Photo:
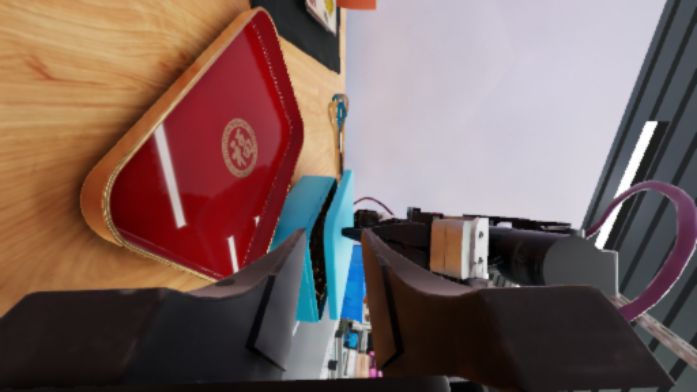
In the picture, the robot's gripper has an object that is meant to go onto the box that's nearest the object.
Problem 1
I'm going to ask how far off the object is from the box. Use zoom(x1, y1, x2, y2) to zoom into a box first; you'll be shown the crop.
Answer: zoom(170, 110, 440, 380)
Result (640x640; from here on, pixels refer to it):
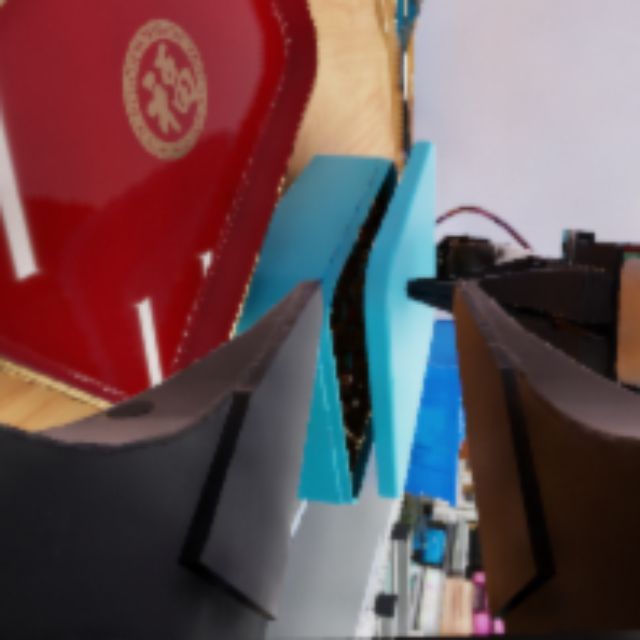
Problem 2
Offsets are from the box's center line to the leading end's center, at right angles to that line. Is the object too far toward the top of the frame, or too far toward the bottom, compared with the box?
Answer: Too far toward the top
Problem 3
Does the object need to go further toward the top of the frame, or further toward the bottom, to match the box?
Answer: Further toward the bottom
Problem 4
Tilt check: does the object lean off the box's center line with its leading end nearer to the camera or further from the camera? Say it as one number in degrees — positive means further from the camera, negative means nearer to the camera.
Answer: 0
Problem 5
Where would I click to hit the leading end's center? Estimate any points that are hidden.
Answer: (401, 303)
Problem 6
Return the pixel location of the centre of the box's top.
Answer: (376, 318)
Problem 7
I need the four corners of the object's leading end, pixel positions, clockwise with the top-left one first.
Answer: (419, 130), (421, 318), (379, 514), (361, 272)
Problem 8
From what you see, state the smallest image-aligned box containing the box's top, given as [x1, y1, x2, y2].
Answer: [325, 149, 403, 518]
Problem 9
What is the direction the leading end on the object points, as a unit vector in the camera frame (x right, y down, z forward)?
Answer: [-0.99, -0.06, 0.13]
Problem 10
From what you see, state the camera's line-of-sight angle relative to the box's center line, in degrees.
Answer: 79°
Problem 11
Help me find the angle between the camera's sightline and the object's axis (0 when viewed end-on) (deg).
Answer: 81°
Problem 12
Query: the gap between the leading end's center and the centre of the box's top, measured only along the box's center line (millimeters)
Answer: 18.2 mm
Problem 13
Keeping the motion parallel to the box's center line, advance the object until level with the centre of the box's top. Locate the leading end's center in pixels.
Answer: (375, 301)
